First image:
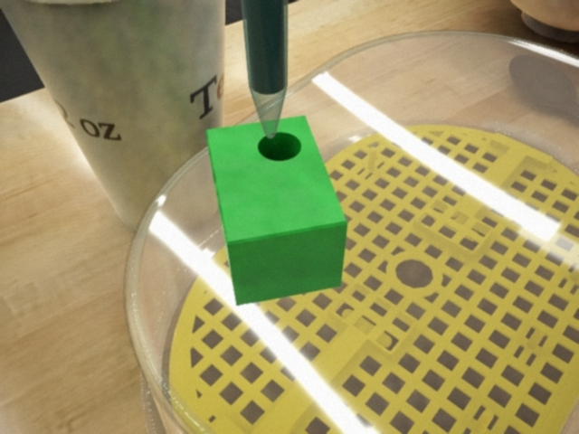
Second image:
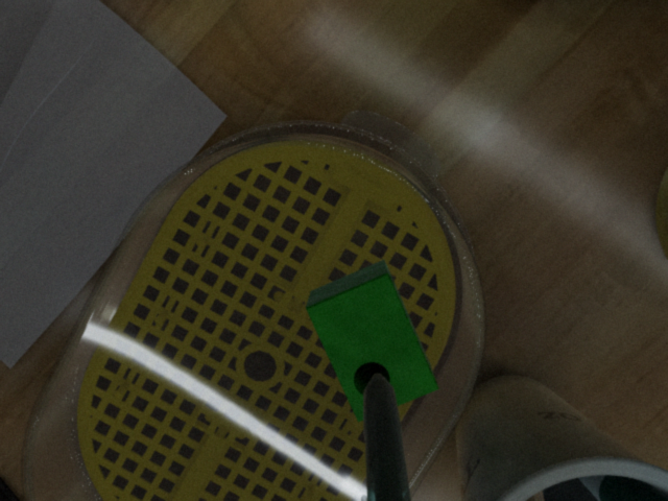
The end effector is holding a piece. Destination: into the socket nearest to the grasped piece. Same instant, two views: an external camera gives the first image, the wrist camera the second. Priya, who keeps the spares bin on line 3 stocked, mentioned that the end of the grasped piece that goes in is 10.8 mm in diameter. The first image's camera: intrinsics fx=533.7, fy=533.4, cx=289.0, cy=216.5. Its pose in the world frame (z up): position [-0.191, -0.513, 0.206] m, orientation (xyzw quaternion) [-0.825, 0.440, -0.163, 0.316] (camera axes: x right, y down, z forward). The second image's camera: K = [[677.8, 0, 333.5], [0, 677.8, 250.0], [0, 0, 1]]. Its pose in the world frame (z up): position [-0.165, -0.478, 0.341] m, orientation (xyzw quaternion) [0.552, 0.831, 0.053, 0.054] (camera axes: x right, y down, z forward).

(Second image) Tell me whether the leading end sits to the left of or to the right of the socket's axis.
Right

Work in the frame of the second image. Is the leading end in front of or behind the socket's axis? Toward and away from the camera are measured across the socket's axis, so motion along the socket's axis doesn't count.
In front

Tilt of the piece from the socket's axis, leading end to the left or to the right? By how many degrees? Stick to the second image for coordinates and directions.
Right, 0.2°

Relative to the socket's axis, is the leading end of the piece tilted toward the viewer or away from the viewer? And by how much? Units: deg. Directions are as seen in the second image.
Toward, 0.4°
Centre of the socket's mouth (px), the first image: (279, 146)
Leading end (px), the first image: (270, 136)
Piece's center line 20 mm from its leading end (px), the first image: (268, 78)
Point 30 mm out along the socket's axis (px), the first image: (277, 60)
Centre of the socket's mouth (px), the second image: (371, 379)
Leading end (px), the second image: (377, 376)
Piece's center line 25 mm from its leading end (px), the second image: (379, 402)
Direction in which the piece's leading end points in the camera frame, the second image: [0.03, -0.15, 0.99]
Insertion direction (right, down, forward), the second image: [0.03, -0.15, 0.99]
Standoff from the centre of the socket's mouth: 0.0065 m
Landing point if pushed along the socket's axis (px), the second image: (377, 370)
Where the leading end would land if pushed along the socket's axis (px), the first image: (271, 152)

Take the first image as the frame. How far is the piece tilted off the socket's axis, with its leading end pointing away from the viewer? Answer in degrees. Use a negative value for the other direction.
-0.3

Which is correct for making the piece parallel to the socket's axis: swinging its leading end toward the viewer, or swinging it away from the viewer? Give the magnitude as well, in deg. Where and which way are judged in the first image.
Away, 0.3°

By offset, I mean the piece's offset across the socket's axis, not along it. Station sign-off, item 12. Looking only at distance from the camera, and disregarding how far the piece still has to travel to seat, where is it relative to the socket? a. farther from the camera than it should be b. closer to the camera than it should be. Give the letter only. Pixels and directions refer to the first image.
b

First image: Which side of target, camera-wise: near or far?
Near.
